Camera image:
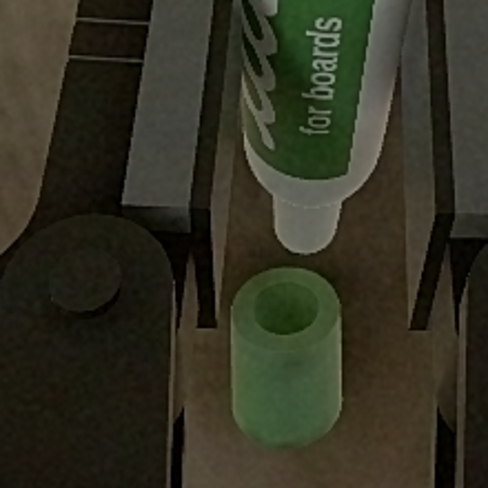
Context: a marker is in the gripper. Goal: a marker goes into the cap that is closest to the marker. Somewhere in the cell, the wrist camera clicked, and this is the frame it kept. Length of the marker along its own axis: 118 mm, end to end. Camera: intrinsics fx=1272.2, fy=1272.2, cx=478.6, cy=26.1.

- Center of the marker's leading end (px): (297, 252)
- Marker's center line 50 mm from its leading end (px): (313, 46)
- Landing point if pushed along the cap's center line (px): (297, 326)
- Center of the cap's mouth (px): (285, 308)
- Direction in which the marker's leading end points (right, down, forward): [-0.15, 0.57, 0.81]

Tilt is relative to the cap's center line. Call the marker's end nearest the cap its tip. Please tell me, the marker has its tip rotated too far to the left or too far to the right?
Too far to the left.

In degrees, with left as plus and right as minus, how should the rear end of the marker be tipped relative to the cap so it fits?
+2°
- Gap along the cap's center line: 16.0 mm

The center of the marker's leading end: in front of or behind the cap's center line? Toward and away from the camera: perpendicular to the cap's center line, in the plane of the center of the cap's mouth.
In front

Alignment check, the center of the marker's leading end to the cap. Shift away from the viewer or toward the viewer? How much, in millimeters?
Away, 3.5 mm

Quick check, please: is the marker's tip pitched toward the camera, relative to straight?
No

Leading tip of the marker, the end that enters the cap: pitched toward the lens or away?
Away
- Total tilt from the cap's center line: 17 degrees
